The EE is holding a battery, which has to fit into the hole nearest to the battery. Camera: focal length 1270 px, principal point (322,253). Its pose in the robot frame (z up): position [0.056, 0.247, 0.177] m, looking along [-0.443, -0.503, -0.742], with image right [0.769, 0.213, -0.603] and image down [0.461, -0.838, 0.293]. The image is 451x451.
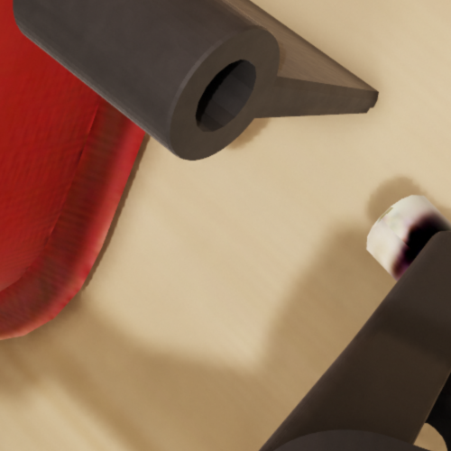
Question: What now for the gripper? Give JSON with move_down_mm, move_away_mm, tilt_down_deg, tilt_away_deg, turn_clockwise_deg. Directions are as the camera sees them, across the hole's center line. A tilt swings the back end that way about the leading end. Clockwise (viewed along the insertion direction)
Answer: {"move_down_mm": 0.3, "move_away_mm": 2.0, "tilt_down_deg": -8, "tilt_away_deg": 2, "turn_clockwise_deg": 0}

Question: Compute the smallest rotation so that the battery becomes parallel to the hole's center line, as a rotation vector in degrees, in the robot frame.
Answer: [1, 7, 6]

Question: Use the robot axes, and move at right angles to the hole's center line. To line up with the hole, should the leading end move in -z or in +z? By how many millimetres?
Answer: -z, 1.5 mm

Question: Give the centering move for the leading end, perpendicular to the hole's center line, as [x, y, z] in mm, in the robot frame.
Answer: [-0.2, -1.3, -1.5]

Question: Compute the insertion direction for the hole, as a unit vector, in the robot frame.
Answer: [-0.99, 0.14, 0.00]

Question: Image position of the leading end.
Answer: (389,216)

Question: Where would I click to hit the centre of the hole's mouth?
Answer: (226,96)

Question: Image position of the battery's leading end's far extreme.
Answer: (401,226)

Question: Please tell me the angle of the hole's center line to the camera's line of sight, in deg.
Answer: 61°

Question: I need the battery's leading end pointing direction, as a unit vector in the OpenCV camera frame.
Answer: [-0.62, -0.68, 0.39]

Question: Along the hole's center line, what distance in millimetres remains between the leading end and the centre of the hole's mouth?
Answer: 31.4 mm

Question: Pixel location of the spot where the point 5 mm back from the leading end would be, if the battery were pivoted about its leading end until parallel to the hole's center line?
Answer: (418,238)

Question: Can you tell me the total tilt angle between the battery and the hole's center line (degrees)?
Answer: 9°
